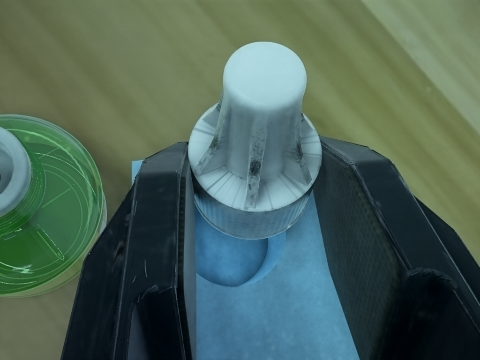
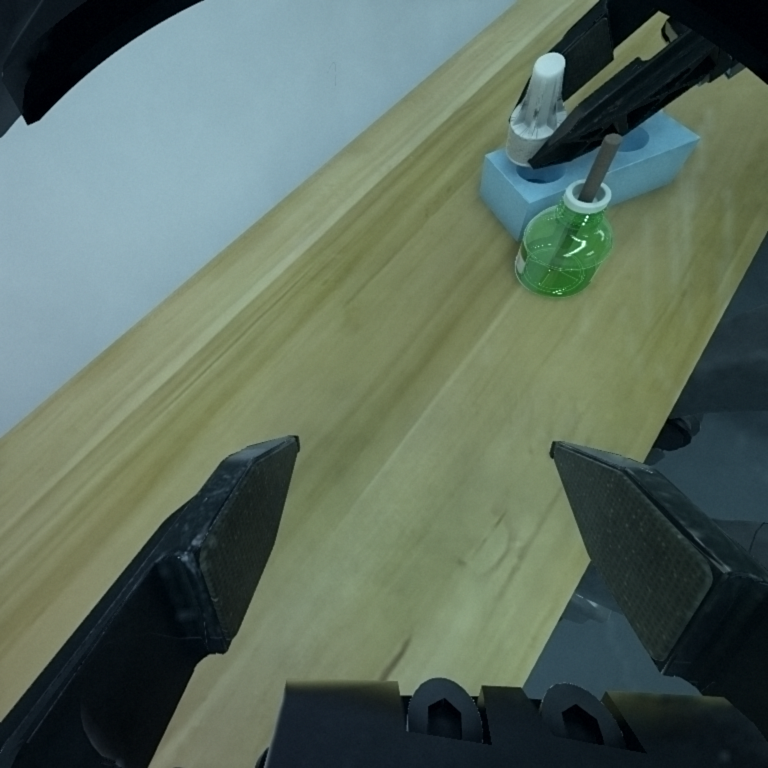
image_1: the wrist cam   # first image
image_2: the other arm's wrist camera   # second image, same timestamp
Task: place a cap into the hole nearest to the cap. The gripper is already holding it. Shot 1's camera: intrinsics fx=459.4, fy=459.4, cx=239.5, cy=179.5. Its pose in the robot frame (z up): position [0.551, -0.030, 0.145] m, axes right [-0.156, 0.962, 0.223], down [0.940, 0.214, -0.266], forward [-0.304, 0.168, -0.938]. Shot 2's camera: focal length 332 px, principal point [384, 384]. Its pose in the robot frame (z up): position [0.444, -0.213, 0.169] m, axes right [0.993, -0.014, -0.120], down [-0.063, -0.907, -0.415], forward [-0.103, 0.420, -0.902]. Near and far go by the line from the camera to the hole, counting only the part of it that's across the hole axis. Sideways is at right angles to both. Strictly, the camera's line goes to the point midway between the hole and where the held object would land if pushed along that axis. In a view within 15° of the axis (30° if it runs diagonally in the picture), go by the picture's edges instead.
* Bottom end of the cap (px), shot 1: [250, 182]
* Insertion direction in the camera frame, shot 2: [0.12, 0.42, 0.90]
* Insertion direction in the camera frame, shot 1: [-0.22, 0.27, 0.94]
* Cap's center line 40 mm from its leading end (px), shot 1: [264, 81]
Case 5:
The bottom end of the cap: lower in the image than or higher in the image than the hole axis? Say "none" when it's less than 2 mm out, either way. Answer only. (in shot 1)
Higher
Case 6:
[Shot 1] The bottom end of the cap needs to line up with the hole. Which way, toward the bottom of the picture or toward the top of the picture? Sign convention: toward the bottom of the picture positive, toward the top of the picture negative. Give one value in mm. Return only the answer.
9
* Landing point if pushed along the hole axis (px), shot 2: [525, 169]
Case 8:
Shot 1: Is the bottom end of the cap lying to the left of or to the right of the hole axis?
Right
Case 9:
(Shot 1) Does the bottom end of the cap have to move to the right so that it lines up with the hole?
No
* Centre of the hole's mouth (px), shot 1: [232, 229]
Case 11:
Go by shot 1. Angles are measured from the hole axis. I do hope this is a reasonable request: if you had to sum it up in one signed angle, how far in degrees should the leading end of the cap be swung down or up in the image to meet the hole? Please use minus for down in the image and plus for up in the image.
+9°
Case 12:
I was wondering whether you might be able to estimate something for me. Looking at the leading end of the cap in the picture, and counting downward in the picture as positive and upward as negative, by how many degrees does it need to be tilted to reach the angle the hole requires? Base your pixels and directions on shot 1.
-9°
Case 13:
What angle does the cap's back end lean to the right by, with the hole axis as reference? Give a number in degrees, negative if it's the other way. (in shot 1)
-11
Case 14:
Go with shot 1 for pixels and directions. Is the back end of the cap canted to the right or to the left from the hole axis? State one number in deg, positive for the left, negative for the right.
11
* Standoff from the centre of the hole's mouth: 14 mm
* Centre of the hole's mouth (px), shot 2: [541, 167]
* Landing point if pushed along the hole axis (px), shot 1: [238, 196]
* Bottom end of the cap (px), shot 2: [531, 145]
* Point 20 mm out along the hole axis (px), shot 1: [251, 214]
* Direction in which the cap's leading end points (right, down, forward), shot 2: [0.23, 0.21, 0.95]
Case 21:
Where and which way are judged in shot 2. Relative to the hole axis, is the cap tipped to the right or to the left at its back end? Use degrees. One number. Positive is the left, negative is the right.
2
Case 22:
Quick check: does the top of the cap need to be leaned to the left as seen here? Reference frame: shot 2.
No.
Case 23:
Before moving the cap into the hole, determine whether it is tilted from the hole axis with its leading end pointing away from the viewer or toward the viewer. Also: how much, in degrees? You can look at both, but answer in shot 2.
Away, 14 deg
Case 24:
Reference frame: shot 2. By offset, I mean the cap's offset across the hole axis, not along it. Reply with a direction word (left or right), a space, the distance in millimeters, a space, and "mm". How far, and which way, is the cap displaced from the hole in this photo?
left 9 mm
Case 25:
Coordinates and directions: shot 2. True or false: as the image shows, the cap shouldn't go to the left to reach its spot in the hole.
True
